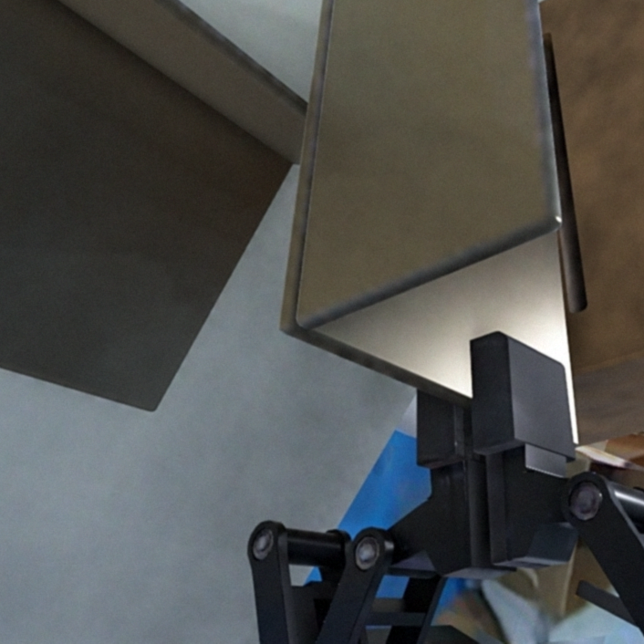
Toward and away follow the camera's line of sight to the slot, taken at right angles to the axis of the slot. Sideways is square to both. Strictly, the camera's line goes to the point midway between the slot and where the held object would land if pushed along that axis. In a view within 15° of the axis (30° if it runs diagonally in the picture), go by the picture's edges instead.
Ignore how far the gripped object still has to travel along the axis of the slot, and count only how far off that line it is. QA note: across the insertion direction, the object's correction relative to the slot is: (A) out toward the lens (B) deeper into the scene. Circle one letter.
B
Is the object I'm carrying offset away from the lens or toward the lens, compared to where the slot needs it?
It's offset toward the lens.
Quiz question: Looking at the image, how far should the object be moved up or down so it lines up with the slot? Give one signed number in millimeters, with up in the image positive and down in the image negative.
+19.3 mm
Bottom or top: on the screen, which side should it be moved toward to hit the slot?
top
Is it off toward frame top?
No
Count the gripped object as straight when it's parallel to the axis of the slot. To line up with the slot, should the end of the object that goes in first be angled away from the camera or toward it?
away
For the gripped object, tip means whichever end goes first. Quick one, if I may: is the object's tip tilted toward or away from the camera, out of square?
Toward
